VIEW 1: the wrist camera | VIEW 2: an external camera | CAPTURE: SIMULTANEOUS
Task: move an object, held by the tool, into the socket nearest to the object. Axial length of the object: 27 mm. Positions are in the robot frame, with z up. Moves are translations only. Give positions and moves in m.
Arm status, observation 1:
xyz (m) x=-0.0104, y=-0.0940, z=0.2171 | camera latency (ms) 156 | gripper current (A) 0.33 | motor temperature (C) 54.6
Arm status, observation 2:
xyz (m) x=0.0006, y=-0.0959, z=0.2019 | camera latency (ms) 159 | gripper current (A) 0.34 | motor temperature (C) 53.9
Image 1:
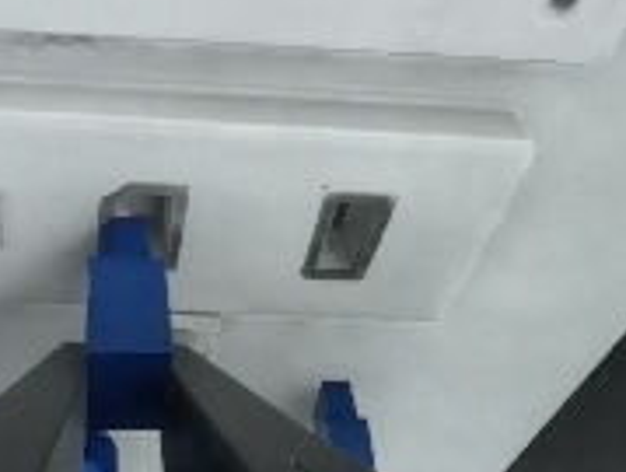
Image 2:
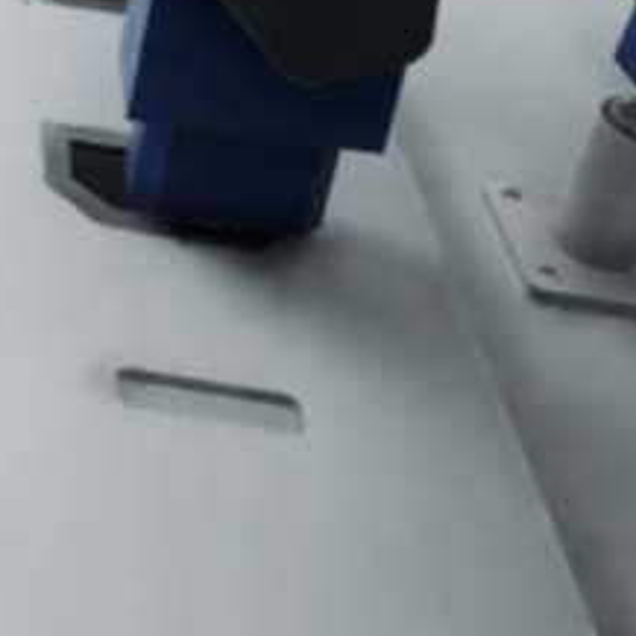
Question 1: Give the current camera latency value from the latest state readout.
159 ms
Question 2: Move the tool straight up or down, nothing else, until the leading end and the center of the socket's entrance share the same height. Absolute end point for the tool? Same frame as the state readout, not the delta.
x=0.0006, y=-0.0959, z=0.2004
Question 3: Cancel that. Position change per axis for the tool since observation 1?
x=0.0110, y=-0.0019, z=-0.0152
